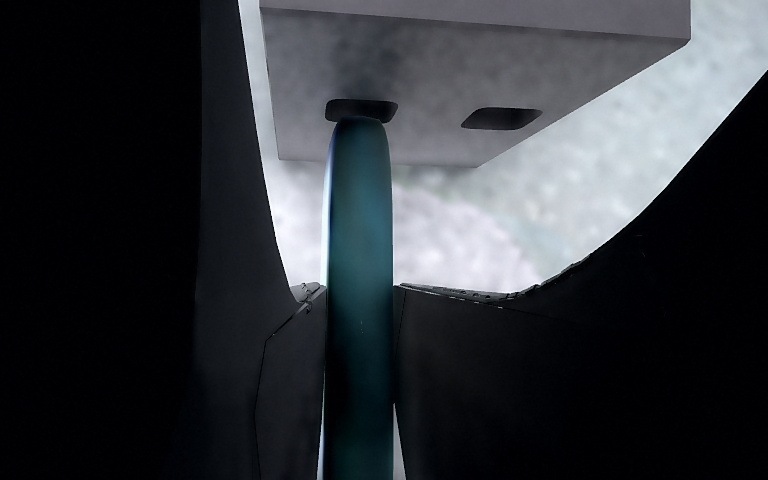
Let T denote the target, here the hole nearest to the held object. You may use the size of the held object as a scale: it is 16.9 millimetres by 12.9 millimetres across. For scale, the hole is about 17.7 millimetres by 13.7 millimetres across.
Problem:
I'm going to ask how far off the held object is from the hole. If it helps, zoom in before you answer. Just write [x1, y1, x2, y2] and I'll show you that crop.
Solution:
[50, 40, 450, 440]
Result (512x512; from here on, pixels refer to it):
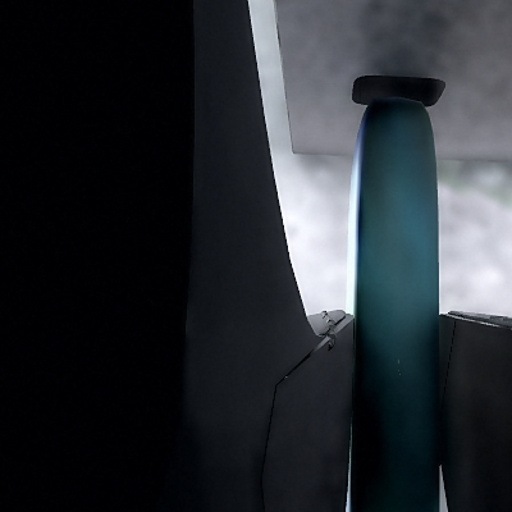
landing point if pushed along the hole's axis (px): (393, 102)
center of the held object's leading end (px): (393, 105)
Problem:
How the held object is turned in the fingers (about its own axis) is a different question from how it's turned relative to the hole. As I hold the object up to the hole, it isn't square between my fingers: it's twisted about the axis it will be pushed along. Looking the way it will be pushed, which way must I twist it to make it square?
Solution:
Counterclockwise
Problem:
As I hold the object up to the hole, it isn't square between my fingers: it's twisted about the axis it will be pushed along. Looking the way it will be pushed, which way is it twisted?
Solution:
Clockwise
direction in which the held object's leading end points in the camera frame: [0.00, -0.97, 0.23]
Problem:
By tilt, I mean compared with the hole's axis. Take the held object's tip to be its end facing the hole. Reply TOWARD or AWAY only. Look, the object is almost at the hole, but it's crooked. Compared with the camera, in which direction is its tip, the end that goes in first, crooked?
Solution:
AWAY
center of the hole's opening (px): (397, 92)
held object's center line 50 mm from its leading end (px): (389, 424)
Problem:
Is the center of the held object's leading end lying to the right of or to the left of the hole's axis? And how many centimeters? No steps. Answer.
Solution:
left, 0.1 cm
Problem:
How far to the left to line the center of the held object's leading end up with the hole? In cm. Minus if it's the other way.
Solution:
-0.1
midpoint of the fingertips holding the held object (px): (394, 301)
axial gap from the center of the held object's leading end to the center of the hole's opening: 0.1 cm
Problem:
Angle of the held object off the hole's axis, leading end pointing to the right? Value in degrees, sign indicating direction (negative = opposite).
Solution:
-0.4
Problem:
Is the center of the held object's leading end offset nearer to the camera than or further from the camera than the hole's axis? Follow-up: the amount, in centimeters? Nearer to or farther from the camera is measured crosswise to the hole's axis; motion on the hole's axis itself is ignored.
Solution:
further, 0.6 cm
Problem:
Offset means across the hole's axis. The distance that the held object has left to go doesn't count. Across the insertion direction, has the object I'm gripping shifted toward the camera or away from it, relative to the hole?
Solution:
It has shifted away from the camera.
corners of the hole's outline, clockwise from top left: (355, 73), (451, 79), (432, 108), (349, 104)
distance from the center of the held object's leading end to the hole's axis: 0.6 cm
